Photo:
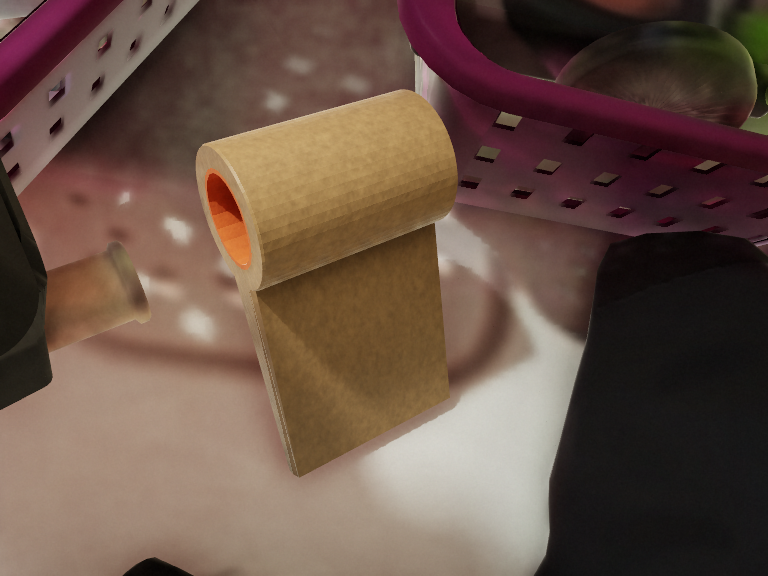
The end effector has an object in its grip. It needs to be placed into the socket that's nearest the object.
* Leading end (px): (135, 279)
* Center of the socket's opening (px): (227, 219)
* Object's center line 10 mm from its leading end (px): (88, 297)
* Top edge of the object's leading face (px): (118, 238)
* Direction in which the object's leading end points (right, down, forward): [0.85, -0.37, 0.38]
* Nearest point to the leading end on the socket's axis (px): (125, 253)
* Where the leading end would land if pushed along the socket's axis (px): (236, 244)

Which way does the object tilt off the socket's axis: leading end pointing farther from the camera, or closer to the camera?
Closer

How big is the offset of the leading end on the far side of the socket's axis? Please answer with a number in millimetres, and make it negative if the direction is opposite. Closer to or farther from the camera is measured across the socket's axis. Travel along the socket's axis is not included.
-0.4
